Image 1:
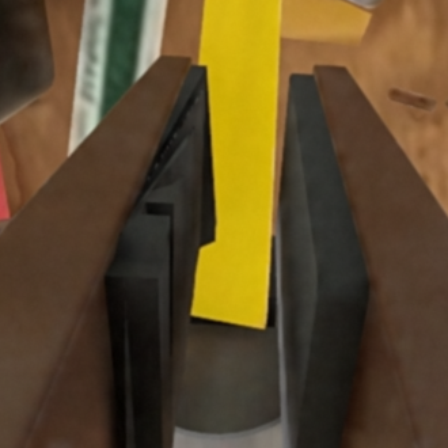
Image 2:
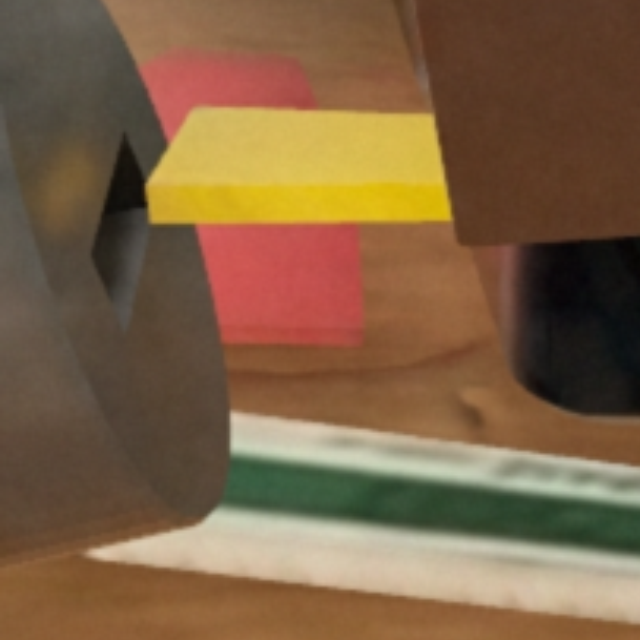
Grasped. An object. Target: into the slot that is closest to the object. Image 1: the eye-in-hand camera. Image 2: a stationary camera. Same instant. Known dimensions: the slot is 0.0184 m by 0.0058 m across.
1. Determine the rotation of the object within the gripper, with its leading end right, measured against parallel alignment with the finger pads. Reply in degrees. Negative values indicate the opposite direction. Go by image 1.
-2
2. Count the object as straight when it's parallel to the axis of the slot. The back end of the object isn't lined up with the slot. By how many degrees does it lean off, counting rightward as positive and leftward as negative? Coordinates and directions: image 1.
+7°
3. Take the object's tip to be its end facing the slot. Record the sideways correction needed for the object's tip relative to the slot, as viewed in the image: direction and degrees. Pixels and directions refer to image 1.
Right, 7°
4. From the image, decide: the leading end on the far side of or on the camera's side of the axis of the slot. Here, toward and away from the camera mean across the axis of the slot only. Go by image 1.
Camera's side
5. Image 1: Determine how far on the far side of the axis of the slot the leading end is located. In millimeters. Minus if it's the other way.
-3.8
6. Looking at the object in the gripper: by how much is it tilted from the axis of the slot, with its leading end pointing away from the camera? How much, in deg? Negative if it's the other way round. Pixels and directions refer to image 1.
-11
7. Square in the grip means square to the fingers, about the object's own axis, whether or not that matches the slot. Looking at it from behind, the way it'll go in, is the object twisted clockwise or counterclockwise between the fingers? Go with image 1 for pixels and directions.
clockwise
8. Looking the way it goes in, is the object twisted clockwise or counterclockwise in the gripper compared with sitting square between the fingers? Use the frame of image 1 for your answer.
It's twisted clockwise in the gripper.
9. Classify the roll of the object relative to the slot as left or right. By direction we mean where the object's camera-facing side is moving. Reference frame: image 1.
Left
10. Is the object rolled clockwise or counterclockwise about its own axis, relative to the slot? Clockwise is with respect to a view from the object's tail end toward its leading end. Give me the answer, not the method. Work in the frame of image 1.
Clockwise
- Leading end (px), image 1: (220, 314)
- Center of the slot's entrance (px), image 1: (224, 309)
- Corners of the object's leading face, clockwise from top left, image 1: (178, 301), (266, 317), (264, 328), (173, 312)
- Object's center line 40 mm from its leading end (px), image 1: (238, 85)
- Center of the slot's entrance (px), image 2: (125, 228)
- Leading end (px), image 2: (172, 162)
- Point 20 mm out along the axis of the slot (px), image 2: (440, 165)
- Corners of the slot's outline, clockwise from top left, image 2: (124, 130), (155, 205), (126, 335), (90, 255)
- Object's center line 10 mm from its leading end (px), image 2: (338, 164)
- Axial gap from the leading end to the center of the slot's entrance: 4.3 mm
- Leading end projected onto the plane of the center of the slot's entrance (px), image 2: (102, 175)
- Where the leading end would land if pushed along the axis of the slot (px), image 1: (221, 330)
